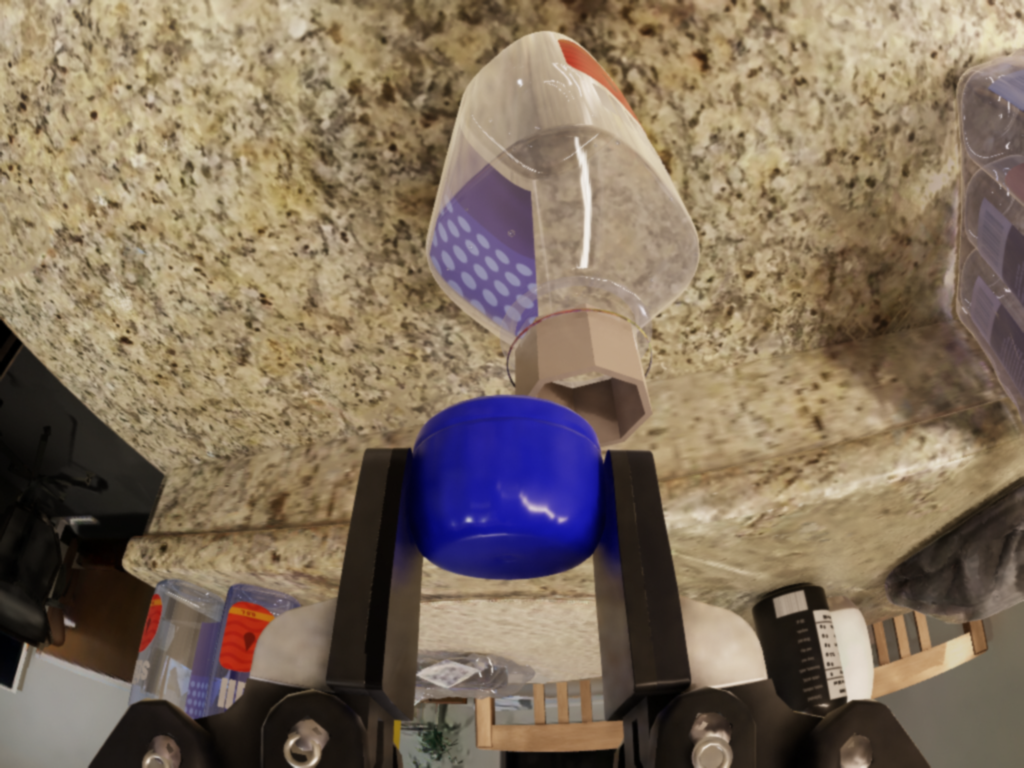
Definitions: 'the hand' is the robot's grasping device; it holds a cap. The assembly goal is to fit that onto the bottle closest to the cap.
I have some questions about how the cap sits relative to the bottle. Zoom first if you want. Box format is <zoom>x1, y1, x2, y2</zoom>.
<zoom>290, 140, 770, 620</zoom>
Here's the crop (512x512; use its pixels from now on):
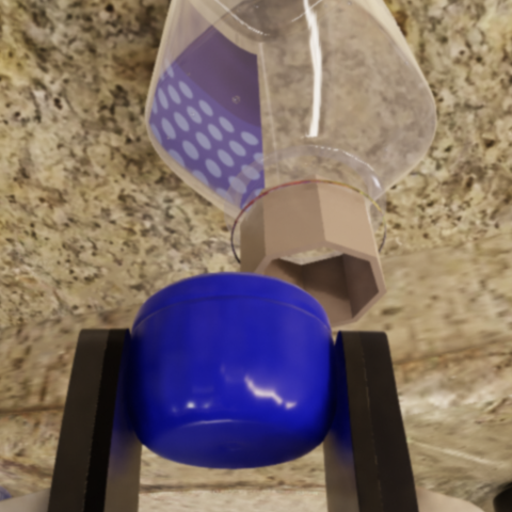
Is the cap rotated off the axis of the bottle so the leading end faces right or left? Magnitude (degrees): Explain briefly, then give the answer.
Leading end at (231, 325)
20 mm back along its center line: (231, 444)
If it were straight, that would be at (230, 440)
The difference has a component of 0.5 px right
At about 7.01 px/mm, that's 0.5 / 7.01 = 0.1 mm
Its back end leans asin(0.1 / 20) = 0° that way
Final answer: 0°
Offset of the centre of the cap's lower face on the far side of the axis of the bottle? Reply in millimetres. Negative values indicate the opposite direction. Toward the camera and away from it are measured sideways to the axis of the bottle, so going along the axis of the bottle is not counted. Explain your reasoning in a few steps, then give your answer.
Leading end at (231, 325), bottle at (315, 291)
Gap along the axis ≈ 10.4 mm
Pushed straight on, it lands at (231, 275)
Its miss has a component of 21.2 px to the near side
Scale that way ≈ 3.59 px/mm
Offset = 21.2 / 3.59 = 5.9 mm
Final answer: -5.9
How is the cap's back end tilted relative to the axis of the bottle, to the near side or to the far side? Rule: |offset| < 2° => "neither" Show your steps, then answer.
Leading end at (231, 325)
20 mm back along its center line: (231, 444)
If it were straight, that would be at (230, 440)
The difference has a component of 4.2 px to the far side
At about 2.77 px/mm, that's 4.2 / 2.77 = 1.5 mm
Its back end leans asin(1.5 / 20) = 4° that way, so its leading end points to the near side
Final answer: far side
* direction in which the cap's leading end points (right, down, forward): [-0.01, -0.80, 0.60]
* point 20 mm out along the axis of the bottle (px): (325, 390)
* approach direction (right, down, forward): [0.00, -0.75, 0.66]
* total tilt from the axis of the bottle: 4°
